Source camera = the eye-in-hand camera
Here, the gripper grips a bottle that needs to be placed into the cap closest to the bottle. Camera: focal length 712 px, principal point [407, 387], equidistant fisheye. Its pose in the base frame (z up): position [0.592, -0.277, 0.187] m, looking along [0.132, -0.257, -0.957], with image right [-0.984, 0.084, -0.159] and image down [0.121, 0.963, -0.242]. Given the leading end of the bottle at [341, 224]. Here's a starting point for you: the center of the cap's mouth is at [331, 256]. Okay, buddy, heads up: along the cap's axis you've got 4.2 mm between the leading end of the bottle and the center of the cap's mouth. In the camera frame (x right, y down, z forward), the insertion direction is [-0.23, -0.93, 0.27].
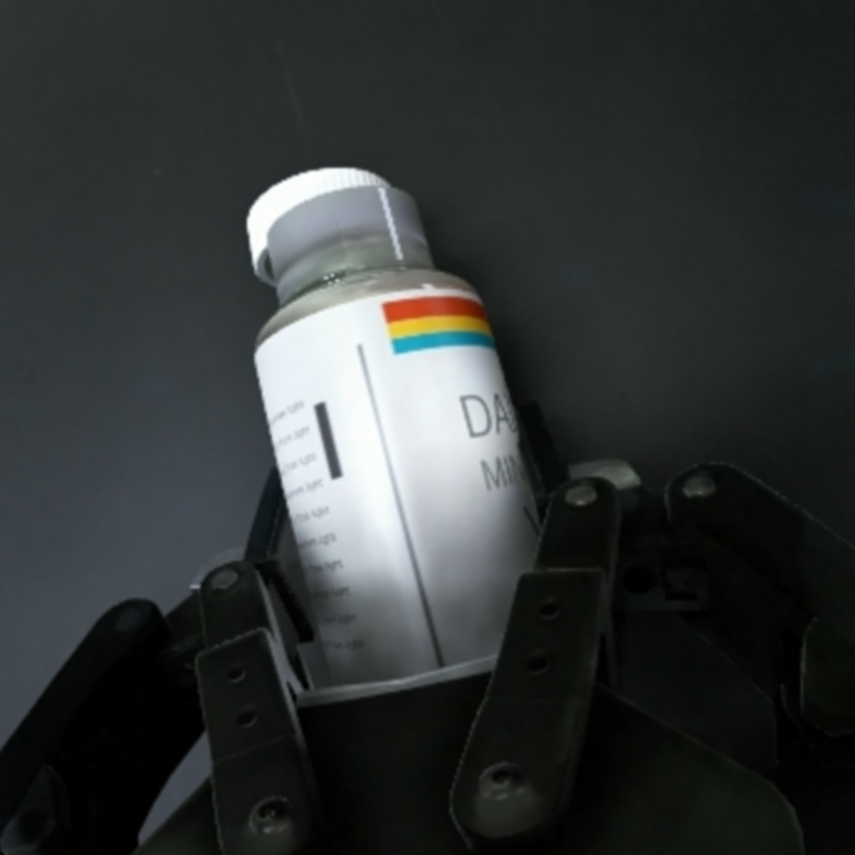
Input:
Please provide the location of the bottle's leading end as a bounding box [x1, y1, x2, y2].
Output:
[266, 185, 415, 258]
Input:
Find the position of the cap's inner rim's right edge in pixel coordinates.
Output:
[397, 241]
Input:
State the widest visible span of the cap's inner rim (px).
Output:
135
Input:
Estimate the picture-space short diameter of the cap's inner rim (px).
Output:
63
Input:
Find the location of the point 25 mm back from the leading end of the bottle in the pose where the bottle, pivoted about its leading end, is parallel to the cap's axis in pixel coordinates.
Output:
[364, 324]
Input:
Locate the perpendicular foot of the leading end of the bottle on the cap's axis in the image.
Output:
[334, 270]
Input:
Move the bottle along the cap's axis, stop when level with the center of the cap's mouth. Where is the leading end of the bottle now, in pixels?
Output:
[338, 209]
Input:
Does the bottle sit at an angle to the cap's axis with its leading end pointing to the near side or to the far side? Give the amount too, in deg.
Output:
5° to the near side
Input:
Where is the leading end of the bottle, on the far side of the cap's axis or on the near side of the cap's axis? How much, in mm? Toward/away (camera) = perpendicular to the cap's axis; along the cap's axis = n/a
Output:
22.1 mm to the near side
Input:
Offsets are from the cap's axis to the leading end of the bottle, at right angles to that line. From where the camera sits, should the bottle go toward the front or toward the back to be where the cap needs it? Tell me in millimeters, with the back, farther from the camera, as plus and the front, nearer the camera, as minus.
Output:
+22.1 mm
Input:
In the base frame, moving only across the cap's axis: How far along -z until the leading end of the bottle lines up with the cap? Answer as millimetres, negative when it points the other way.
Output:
+21.2
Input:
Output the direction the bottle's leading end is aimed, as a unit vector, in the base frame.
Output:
[0.15, -0.98, 0.09]
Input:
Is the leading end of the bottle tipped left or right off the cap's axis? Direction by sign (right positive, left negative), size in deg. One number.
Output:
-1
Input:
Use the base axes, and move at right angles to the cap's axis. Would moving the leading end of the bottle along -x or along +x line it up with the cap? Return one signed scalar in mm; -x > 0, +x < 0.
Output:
-7.3
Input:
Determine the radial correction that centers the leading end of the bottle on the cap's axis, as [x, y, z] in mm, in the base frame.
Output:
[7.3, 1.1, -21.2]
